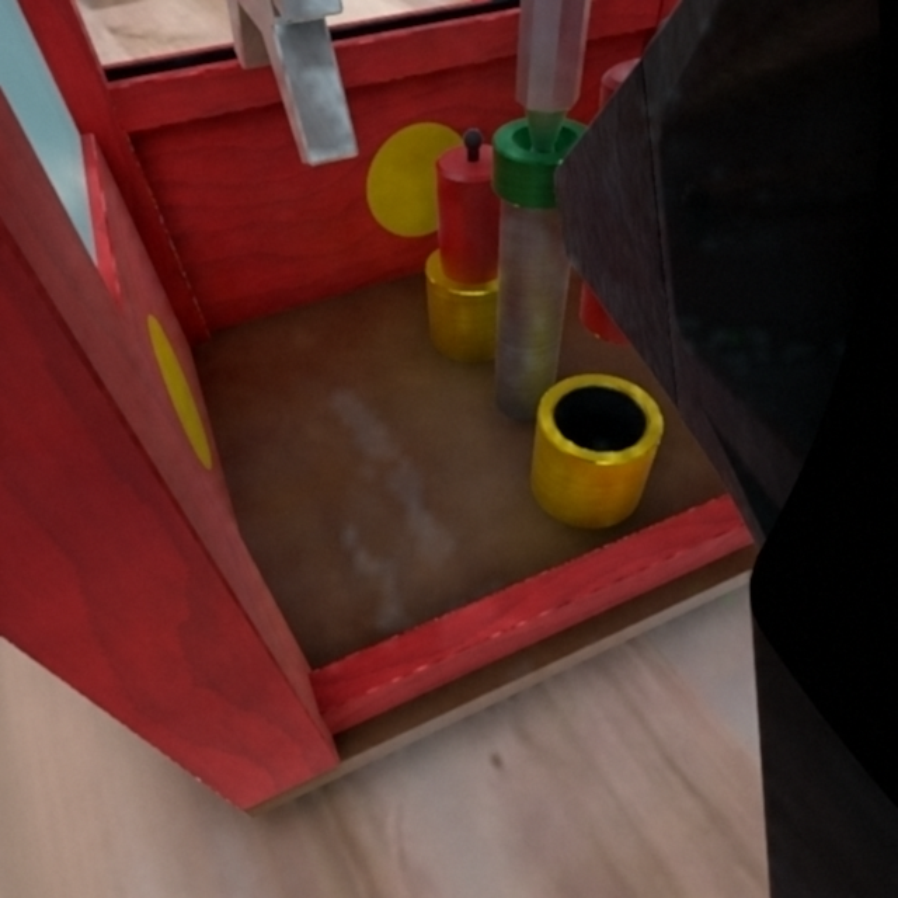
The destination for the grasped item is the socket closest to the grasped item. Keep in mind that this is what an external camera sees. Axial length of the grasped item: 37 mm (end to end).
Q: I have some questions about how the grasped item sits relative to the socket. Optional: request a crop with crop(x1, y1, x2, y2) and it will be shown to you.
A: crop(510, 230, 760, 480)
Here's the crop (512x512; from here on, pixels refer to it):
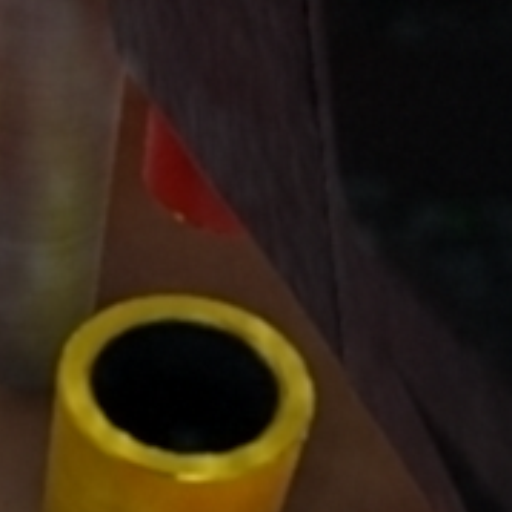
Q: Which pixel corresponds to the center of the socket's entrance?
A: (184, 380)
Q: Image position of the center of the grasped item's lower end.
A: (243, 185)
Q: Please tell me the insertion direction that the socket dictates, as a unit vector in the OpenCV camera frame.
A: [0.03, 0.65, 0.76]
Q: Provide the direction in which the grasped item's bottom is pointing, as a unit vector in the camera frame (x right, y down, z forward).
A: [0.06, 0.72, 0.70]
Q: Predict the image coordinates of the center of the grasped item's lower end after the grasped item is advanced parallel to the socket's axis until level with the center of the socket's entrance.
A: (204, 350)
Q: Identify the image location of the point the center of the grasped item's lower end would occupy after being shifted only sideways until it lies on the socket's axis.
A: (221, 215)
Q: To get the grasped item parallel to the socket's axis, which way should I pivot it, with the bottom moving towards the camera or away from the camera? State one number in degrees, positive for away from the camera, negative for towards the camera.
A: 5
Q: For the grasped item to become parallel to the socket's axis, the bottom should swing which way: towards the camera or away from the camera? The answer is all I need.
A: away
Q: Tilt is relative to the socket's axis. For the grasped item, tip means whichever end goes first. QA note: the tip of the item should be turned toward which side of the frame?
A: Left
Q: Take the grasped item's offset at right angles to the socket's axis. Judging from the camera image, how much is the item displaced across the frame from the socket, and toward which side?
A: 1.0 mm toward the right
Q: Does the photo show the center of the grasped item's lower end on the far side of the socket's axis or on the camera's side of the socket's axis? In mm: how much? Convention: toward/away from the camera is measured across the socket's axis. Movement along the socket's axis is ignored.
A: far side, 3.7 mm
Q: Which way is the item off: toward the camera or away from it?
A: Away from the camera, 3.7 mm.
